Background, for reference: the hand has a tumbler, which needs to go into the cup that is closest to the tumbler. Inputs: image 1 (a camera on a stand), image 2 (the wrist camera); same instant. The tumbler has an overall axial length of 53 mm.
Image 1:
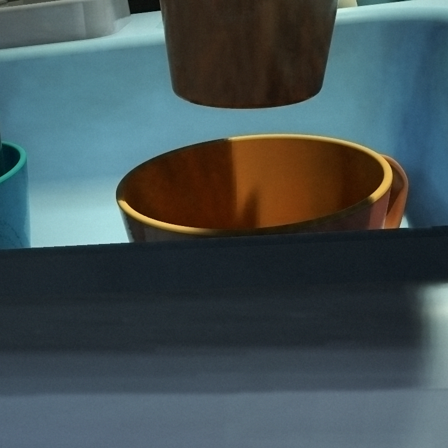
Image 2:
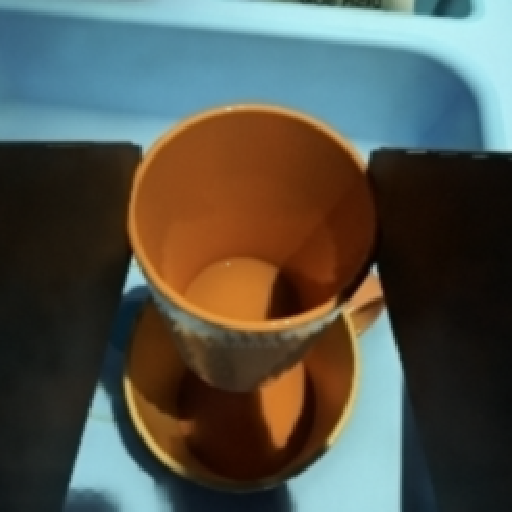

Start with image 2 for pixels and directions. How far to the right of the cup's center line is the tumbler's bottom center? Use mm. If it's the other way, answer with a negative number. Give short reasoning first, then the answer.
Bottom at (241, 321), cup at (241, 351)
Gap along the axis ≈ 18.2 mm
Pushed straight in, it lands at (244, 350)
Its miss has a component of 2.8 px to the right
Scale that way ≈ 4.04 px/mm
Offset = 2.8 / 4.04 = 0.7 mm
Answer: 0.7

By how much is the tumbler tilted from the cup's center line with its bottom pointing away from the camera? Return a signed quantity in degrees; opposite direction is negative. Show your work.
If it were straight, the tumbler would be seen about 22° from end-on
It's seen about 20° from end-on
Its rear end leans 22 - 20 = 2° nearer to the camera, so its bottom points further from the camera
Answer: 2

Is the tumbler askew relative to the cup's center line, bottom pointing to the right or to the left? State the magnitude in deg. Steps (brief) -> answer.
Bottom at (241, 321)
50 mm back along its center line: (255, 208)
If it were straight, that would be at (230, 201)
The difference has a component of 24.2 px to the right
At about 6.13 px/mm, that's 24.2 / 6.13 = 3.9 mm
Its rear end leans asin(3.9 / 50) = 4° that way, so its bottom points to the left
Answer: 4° left
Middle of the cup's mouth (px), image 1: (248, 174)
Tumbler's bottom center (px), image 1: (245, 90)
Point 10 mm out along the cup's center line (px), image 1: (245, 130)
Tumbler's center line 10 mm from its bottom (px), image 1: (247, 40)
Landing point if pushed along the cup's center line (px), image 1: (251, 173)
